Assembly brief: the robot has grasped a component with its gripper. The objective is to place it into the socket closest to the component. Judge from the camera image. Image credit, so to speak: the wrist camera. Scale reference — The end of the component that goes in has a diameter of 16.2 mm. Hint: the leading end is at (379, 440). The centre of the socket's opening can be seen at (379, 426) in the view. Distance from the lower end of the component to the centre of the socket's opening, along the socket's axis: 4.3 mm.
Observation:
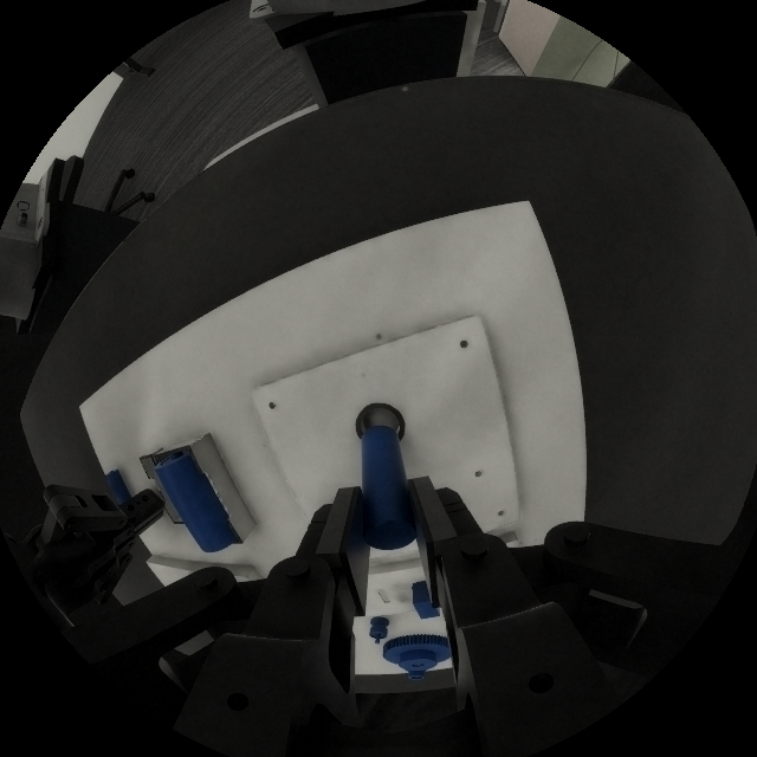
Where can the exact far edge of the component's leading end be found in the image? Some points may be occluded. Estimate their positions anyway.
(375, 454)

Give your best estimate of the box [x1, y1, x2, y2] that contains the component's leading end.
[361, 424, 398, 454]

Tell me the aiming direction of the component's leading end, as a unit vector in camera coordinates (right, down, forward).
[-0.06, -0.41, 0.91]

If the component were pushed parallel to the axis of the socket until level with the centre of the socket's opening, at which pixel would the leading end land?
(380, 436)

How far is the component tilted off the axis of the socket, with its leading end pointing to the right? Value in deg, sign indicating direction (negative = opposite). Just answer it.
-11.1

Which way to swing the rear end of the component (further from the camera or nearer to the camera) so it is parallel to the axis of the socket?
nearer

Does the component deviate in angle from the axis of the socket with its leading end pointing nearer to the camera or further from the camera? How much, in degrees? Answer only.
nearer, 11.6°

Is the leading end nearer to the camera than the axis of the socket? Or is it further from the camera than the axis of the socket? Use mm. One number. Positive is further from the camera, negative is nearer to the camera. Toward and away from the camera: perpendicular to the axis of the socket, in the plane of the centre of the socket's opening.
4

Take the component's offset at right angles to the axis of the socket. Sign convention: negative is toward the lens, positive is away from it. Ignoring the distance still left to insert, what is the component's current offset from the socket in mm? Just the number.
4
